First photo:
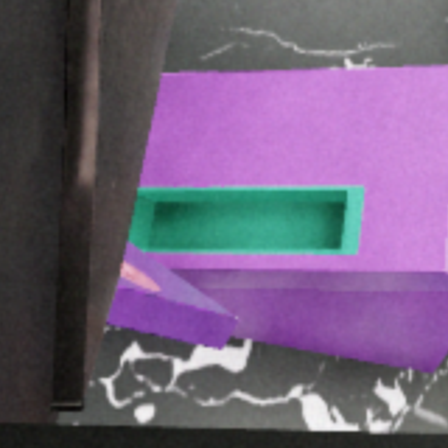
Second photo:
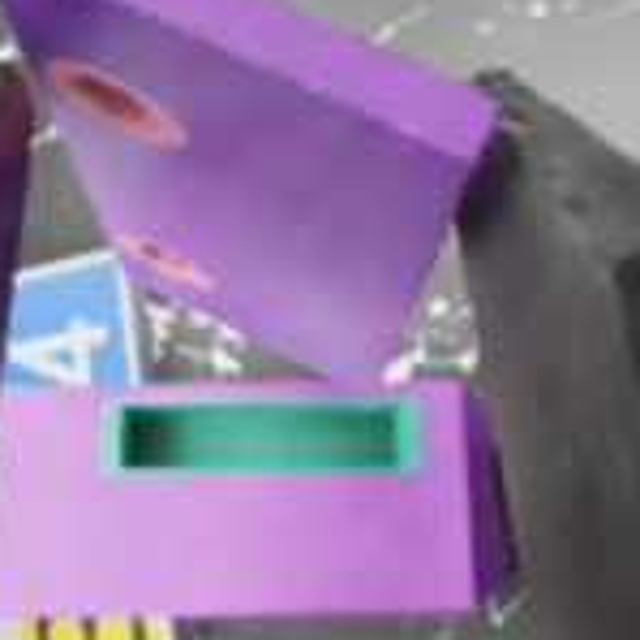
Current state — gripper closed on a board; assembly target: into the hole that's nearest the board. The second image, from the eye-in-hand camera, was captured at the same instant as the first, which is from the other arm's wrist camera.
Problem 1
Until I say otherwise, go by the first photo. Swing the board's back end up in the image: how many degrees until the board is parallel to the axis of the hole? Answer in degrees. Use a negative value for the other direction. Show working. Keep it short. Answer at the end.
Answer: Leading end at x=140, y=270
10 mm back along its center line: x=114, y=262
If it were straight, that would be at x=114, y=262
The difference has a component of 0.1 px down in the image
At about 6.07 px/mm, that's 0.1 / 6.07 = 0.0 mm
Its back end leans asin(0.0 / 10) = 0° that way
Answer: 0
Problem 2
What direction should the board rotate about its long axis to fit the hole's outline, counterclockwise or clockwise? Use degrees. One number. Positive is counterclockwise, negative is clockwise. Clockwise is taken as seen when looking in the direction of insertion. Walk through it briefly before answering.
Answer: Across its leading end, its midline runs from x=131, y=285 to x=149, y=255
Matched to the hole, that would run from x=137, y=287 to x=143, y=253
So it's rolled about 27° clockwise
Answer: +27
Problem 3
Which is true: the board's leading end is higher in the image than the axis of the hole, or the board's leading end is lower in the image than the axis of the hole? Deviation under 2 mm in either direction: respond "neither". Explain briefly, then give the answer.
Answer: Leading end at x=140, y=270, hole at x=230, y=219
Gap along the axis ≈ 35.0 mm
Pushed straight in, it lands at x=221, y=295
Its miss has a component of 74.6 px down in the image
Scale that way ≈ 5.21 px/mm
Offset = 74.6 / 5.21 = 14.3 mm
Answer: Lower
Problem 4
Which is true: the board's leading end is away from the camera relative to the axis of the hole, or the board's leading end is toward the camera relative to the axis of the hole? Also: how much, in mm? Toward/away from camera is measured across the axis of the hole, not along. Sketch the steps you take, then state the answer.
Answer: Leading end at x=140, y=270, hole at x=230, y=219
Gap along the axis ≈ 35.0 mm
Pushed straight in, it lands at x=221, y=295
Its miss has a component of 18.4 px toward the camera
Scale that way ≈ 4.07 px/mm
Offset = 18.4 / 4.07 = 4.5 mm
Answer: 4.5 mm toward
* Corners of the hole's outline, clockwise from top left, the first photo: x=126, y=190, x=348, y=190, x=341, y=250, x=115, y=248
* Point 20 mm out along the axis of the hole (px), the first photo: x=188, y=202
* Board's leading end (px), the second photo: x=254, y=321
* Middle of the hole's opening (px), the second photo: x=260, y=435
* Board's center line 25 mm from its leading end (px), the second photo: x=251, y=289
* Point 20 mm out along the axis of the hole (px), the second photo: x=259, y=422
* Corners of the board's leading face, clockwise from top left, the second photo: x=139, y=246, x=388, y=367, x=374, y=399, x=123, y=276
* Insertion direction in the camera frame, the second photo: [0.01, 0.35, 0.94]
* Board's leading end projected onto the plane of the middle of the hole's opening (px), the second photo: x=256, y=356
